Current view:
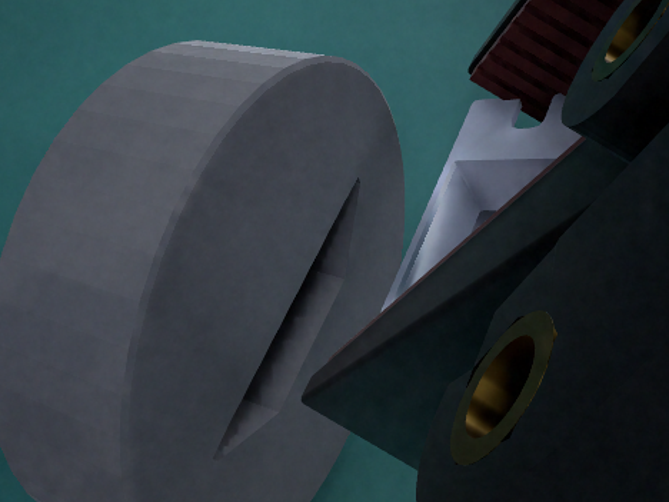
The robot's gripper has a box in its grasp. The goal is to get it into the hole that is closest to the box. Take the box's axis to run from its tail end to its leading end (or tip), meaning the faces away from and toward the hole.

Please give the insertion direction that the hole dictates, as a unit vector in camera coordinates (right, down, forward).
[-0.86, -0.23, 0.46]
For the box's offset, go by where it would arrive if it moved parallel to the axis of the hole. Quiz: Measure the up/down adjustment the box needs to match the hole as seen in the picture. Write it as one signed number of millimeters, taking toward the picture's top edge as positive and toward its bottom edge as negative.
-18.7 mm
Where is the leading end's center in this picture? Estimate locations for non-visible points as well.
(429, 253)
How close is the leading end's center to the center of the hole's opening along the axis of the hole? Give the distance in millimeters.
21.5 mm
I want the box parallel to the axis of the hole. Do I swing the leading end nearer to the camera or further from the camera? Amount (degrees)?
11° nearer
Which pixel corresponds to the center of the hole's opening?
(302, 324)
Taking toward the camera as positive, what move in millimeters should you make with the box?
-3.1 mm
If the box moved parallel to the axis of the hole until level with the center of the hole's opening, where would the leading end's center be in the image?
(322, 227)
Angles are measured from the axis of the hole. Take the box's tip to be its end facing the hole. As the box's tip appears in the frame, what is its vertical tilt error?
Tip tilted down
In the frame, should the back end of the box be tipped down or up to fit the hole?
down
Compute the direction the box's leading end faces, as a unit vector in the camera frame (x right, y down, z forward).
[-0.79, -0.09, 0.61]
